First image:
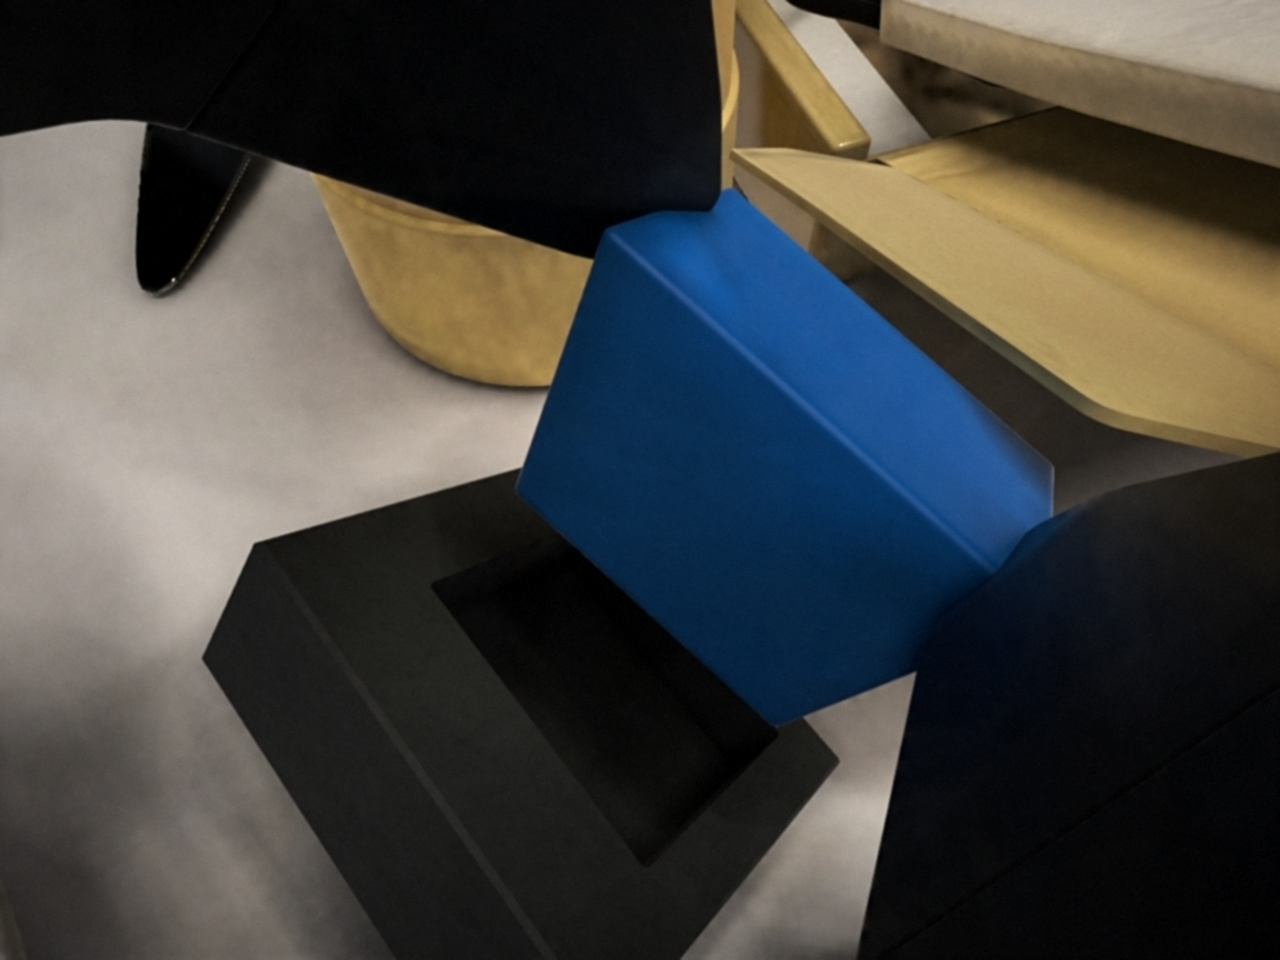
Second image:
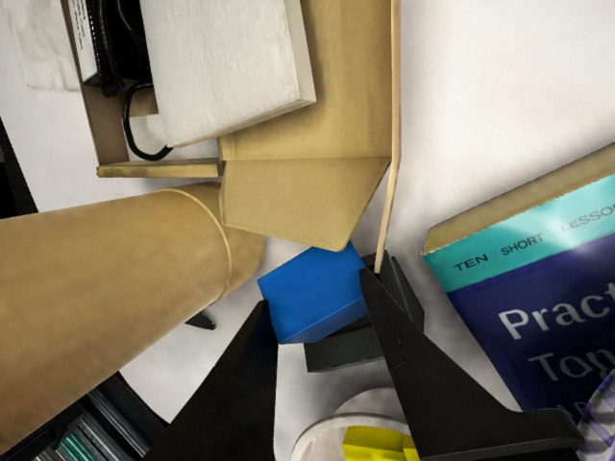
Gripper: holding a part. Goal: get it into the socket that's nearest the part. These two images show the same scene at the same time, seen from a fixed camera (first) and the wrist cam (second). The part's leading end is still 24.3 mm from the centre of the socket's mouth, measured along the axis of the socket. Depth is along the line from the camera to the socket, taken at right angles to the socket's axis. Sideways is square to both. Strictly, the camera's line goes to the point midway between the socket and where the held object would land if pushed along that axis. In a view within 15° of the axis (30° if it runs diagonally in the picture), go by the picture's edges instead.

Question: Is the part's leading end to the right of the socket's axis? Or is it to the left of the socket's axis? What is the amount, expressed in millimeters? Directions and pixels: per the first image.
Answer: 3.1 mm left
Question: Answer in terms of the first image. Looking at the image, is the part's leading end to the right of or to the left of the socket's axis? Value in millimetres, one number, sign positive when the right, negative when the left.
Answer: -3.1
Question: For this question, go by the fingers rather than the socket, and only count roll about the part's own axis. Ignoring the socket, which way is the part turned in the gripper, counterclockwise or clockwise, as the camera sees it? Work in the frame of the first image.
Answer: It's turned counterclockwise in the gripper.
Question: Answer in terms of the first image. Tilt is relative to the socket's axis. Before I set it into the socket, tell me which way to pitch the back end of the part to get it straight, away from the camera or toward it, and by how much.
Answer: Away from the camera by 2°
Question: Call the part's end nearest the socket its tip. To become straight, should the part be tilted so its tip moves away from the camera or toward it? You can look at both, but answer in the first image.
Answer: It should be tilted so its tip moves toward the camera.
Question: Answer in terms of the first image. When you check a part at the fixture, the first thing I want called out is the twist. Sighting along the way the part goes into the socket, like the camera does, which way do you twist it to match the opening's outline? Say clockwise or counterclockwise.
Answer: clockwise
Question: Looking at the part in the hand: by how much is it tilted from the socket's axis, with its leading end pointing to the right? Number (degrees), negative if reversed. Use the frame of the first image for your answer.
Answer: -1
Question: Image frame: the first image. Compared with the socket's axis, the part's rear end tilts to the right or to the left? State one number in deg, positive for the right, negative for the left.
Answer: +1
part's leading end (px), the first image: (698, 538)
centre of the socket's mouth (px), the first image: (616, 664)
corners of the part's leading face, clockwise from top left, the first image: (507, 490), (640, 392), (846, 575), (775, 734)
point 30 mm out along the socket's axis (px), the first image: (750, 521)
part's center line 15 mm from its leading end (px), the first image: (777, 454)
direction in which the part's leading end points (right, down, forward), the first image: [-0.53, 0.64, 0.56]
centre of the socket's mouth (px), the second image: (349, 301)
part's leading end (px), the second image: (331, 296)
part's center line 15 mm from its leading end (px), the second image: (322, 290)
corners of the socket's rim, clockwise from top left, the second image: (312, 283), (375, 264), (392, 321), (322, 338)
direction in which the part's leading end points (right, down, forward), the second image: [0.38, 0.39, 0.84]
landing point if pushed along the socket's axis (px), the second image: (345, 305)
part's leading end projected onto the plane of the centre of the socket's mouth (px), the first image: (595, 653)
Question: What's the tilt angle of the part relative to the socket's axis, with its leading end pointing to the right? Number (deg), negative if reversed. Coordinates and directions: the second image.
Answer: -2
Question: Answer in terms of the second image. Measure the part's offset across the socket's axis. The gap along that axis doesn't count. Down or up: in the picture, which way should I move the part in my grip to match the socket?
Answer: up
